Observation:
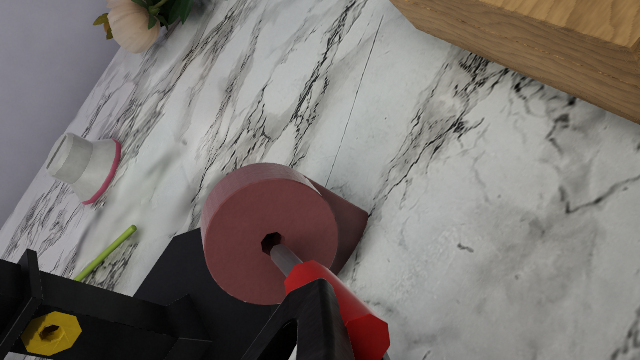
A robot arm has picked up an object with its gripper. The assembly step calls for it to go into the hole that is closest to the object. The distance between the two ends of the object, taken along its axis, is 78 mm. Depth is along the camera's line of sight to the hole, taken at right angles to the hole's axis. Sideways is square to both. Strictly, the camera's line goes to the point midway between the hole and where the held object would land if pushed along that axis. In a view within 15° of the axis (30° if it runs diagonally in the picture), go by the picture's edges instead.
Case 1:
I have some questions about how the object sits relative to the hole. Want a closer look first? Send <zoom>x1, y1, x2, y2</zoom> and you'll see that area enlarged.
<zoom>200, 220, 300, 320</zoom>
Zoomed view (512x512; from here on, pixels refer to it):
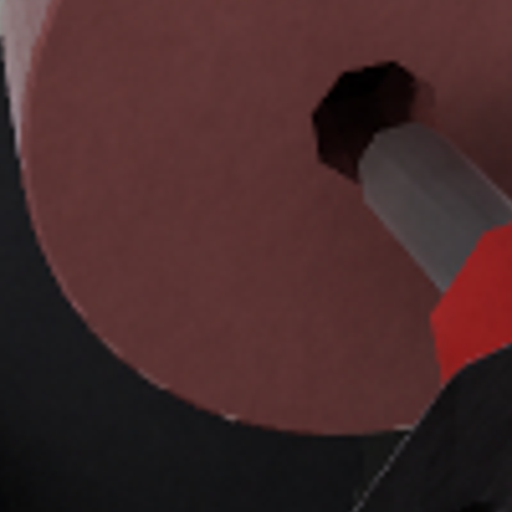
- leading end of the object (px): (388, 149)
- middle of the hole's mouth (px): (377, 124)
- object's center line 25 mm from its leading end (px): (493, 263)
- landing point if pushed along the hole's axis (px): (373, 118)
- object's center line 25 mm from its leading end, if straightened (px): (458, 297)
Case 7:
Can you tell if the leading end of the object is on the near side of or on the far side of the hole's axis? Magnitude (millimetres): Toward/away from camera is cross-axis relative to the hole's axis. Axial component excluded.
near side, 0.5 mm
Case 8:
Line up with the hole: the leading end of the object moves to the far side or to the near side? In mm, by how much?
far side, 0.5 mm
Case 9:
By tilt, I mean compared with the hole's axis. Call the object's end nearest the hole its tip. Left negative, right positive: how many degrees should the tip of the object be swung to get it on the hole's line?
7°
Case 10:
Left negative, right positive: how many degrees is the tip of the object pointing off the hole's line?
-7°
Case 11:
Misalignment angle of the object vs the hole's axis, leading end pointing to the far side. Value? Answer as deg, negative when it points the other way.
2
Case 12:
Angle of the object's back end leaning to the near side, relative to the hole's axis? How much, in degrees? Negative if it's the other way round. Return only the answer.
2
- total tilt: 7 deg
